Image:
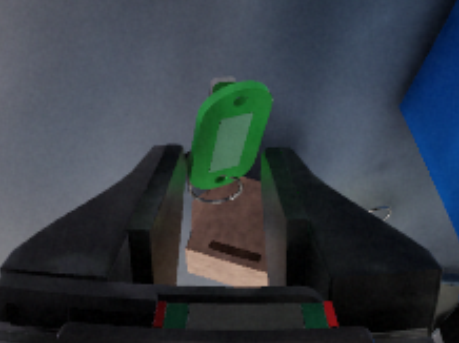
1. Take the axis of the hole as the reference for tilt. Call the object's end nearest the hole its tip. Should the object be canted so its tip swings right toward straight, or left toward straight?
Right
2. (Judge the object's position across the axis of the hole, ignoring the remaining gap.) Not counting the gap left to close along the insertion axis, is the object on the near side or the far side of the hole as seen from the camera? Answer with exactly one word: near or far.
far
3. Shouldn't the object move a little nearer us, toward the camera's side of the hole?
Yes
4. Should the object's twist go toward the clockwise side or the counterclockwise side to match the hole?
clockwise
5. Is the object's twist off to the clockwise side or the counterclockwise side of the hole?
counterclockwise
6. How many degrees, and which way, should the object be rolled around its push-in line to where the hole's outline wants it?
22° clockwise.
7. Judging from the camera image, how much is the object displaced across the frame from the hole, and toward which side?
8 mm toward the left
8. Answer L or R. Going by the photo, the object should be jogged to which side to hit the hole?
R
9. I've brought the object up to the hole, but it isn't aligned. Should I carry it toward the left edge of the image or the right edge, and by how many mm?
The right edge, 8 mm
